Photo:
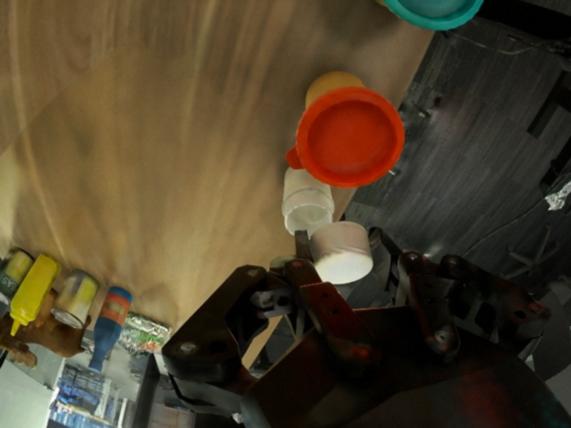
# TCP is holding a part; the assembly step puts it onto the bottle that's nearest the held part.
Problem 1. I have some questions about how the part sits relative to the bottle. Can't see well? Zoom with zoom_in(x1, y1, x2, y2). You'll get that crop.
zoom_in(250, 170, 430, 350)
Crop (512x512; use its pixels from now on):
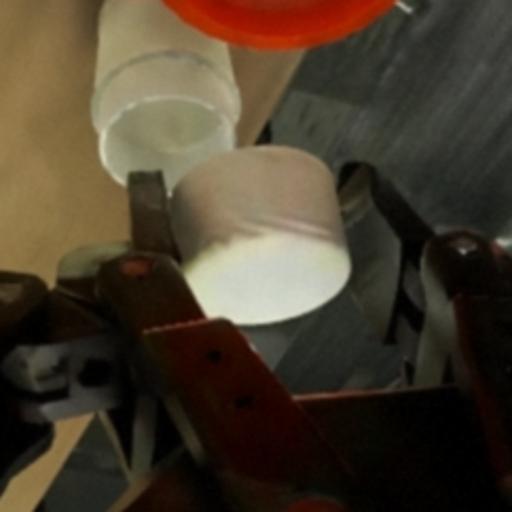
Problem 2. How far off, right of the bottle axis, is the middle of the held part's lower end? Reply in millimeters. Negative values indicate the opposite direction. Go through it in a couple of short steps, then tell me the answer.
Leading end at (252, 198), bottle at (168, 149)
Gap along the axis ≈ 17.7 mm
Pushed straight on, it lands at (243, 137)
Its miss has a component of 76.2 px right
Scale that way ≈ 4.72 px/mm
Offset = 76.2 / 4.72 = 16.1 mm
=> 16.1
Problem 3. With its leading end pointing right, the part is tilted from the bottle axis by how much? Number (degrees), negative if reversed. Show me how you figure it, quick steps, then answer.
Leading end at (252, 198)
20 mm back along its center line: (266, 287)
If it were straight, that would be at (262, 279)
The difference has a component of 4.3 px right
At about 5.49 px/mm, that's 4.3 / 5.49 = 0.8 mm
Its back end leans asin(0.8 / 20) = 2° that way, so its leading end points left
=> -2
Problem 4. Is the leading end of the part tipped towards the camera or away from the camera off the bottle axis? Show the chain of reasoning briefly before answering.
If it were straight, the part would be seen about 48° from end-on
It's seen about 55° from end-on
Its back end leans 55 - 48 = 7° away from the camera, so its leading end points towards the camera
=> towards
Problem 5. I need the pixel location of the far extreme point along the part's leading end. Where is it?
(252, 243)
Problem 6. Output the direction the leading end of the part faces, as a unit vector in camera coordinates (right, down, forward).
[-0.03, -0.76, 0.65]
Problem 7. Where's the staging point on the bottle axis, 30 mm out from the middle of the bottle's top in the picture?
(172, 259)
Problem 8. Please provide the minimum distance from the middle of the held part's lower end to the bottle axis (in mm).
16.2
